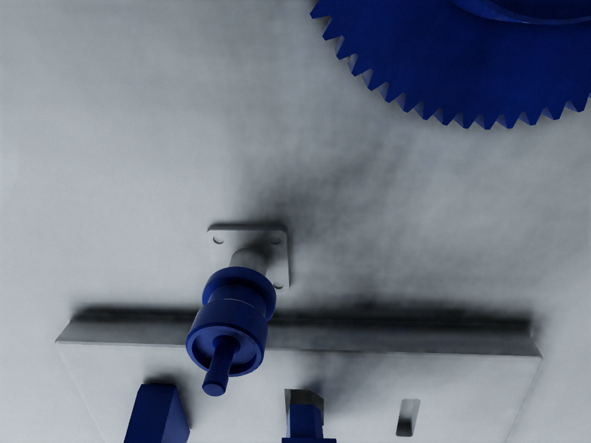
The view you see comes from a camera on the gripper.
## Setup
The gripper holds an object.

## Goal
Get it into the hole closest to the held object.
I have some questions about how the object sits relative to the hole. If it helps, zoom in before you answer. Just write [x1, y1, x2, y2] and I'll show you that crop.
[250, 343, 350, 443]
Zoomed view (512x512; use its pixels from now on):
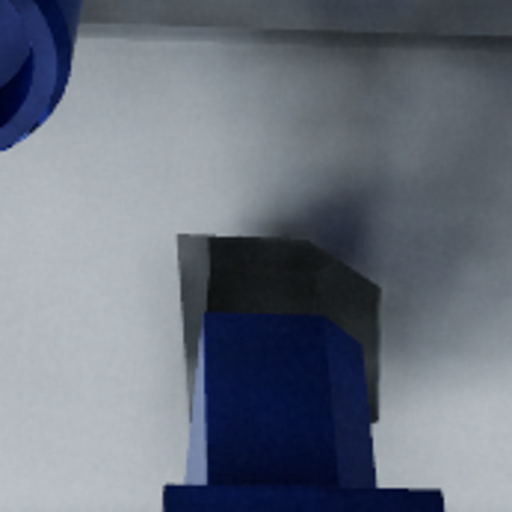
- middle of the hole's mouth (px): (274, 351)
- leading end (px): (269, 427)
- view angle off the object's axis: 54.6°
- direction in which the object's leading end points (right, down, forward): [-0.03, -0.43, 0.90]
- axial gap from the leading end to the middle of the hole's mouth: 4 mm
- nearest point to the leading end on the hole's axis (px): (270, 419)
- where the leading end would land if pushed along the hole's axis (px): (273, 358)
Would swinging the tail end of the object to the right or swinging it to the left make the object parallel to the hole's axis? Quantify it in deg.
left, 5.7°
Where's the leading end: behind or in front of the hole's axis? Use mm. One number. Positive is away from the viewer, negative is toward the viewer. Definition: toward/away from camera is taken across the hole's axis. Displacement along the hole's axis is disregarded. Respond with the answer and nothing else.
1
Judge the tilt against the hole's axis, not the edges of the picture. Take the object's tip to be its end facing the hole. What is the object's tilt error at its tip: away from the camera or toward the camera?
The tip is off by 5.0° away from the camera.
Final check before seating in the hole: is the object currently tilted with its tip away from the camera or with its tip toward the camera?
It is tilted with its tip 5.0° away from the camera.
